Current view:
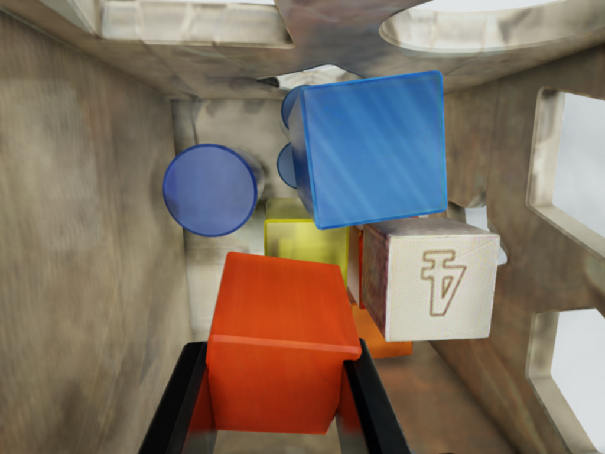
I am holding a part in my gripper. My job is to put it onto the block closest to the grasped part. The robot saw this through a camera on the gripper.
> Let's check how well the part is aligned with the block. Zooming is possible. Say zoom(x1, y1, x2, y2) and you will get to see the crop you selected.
zoom(120, 160, 380, 420)
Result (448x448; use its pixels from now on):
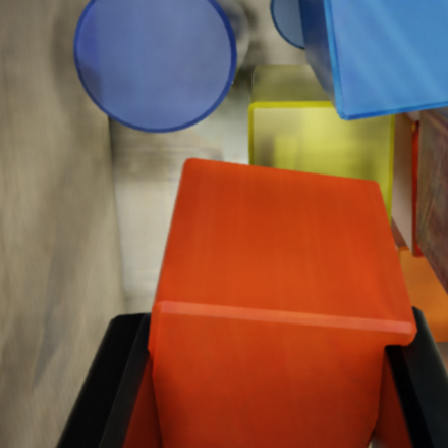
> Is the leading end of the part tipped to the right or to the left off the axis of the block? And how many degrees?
3° right
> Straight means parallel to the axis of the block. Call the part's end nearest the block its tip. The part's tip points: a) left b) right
b
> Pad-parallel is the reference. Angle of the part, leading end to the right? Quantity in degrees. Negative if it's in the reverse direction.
0
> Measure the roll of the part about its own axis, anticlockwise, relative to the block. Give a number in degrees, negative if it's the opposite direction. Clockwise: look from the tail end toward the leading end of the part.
-10
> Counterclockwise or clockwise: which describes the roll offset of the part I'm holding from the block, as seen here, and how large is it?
Clockwise, 10°.
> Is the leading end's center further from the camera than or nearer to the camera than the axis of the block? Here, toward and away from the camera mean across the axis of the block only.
Further
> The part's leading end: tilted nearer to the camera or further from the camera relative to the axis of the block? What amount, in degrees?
18° nearer
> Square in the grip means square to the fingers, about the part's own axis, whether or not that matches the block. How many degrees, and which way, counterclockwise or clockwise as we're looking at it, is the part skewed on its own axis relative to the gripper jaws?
10 degrees clockwise
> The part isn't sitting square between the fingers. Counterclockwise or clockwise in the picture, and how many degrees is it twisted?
Clockwise, 10°
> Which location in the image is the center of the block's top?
(322, 174)
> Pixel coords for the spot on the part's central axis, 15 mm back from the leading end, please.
(269, 318)
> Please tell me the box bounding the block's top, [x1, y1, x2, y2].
[246, 101, 397, 244]
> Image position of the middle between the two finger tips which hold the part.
(271, 377)
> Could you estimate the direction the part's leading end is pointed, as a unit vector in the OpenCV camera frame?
[-0.07, -0.50, 0.86]
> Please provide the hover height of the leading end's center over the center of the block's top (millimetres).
22.6
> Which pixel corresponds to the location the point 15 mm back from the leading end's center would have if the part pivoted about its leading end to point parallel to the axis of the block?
(269, 288)
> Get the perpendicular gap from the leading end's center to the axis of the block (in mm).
10.9
